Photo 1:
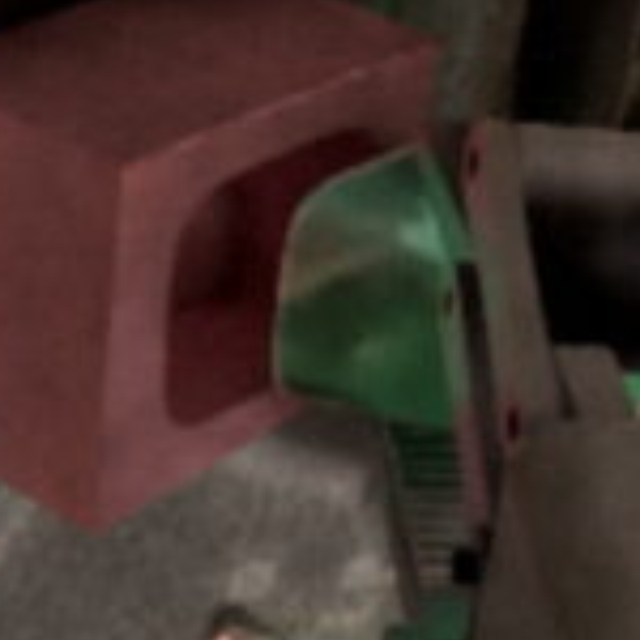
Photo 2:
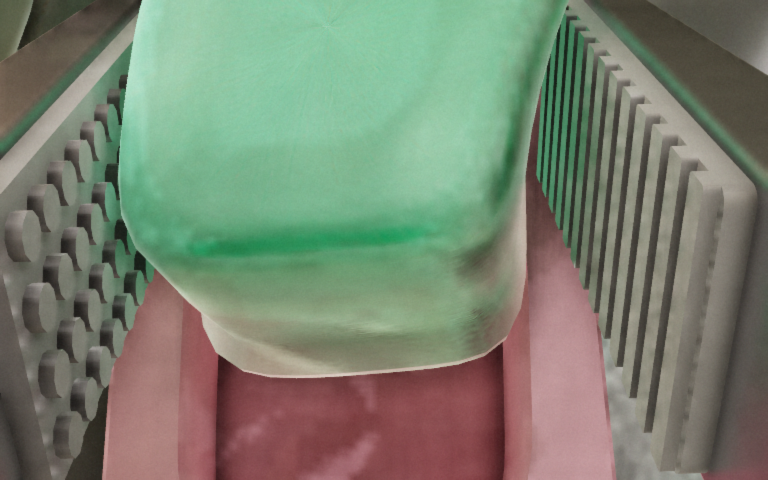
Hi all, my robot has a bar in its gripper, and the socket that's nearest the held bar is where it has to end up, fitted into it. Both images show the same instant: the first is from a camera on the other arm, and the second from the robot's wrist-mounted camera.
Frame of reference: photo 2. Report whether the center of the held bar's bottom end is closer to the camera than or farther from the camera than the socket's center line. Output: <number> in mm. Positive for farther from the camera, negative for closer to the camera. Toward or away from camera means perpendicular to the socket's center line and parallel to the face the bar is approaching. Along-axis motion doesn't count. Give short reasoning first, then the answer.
Photo 2: leading end at (364, 190), socket at (357, 342)
Photo 1: leading end at (373, 264), socket at (272, 277)
Let g be the gap along the axis, d the offset away from photo 2's camera, and s the offset to the right in photo 2
s ≈ 2.4 mm
In photo 2 it looks 18.8 mm out along the axis: 0.22 g + 0.98 d - 0.05 s = 18.8
In photo 1 it looks 13.6 mm out along the axis: 0.86 g + 0.41 d + 0.31 s = 13.6
Solving: g = 6.4 mm, d = 17.9 mm
Answer: 17.9
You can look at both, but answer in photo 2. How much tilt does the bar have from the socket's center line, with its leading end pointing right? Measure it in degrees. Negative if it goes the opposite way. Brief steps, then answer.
Leading end at (364, 190)
30 mm back along its center line: (359, 86)
If it were straight, that would be at (358, 71)
The difference has a component of 0.0 px right
At about 10.58 px/mm, that's 0.0 / 10.58 = 0.0 mm
Its rear end leans asin(0.0 / 30) = 0° that way
Answer: 0
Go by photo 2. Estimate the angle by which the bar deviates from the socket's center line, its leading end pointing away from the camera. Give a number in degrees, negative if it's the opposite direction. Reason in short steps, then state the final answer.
If it were straight, the bar would be seen about 22° from end-on
It's seen about 19° from end-on
Its rear end leans 22 - 19 = 3° closer to the camera, so its leading end points farther from the camera
Answer: 3
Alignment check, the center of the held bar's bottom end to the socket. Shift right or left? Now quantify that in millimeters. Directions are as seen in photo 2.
2.4 mm left
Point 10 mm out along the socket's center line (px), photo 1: (322, 301)
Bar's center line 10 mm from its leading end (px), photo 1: (421, 288)
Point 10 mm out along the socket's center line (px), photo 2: (355, 324)
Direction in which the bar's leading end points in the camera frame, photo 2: [-0.01, 0.27, 0.96]
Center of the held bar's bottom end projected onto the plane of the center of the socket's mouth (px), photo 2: (365, 208)
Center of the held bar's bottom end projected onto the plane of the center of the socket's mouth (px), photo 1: (341, 250)
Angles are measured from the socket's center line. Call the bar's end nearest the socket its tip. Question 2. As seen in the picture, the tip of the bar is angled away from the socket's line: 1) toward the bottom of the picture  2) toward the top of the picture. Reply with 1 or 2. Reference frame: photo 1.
2
